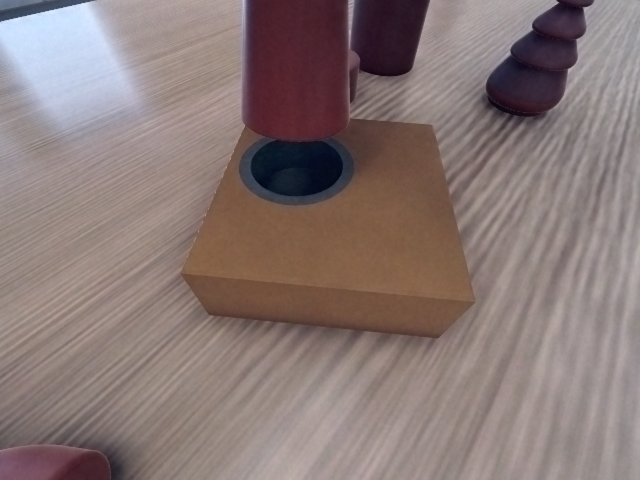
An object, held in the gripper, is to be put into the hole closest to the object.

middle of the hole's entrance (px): (297, 163)
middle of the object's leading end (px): (296, 116)
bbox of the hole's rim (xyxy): [250, 136, 342, 196]
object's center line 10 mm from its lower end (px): (296, 67)
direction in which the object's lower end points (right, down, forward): [-0.06, 0.70, 0.71]
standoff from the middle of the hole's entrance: 16.2 mm
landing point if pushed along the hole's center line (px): (298, 172)
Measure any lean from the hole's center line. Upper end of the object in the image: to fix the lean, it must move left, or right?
left
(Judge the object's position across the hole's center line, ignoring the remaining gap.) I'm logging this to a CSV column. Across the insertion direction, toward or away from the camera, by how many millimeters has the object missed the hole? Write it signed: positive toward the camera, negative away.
3.8
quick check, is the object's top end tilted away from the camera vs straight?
yes
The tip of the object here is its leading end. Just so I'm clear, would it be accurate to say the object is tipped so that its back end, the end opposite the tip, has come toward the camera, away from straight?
No
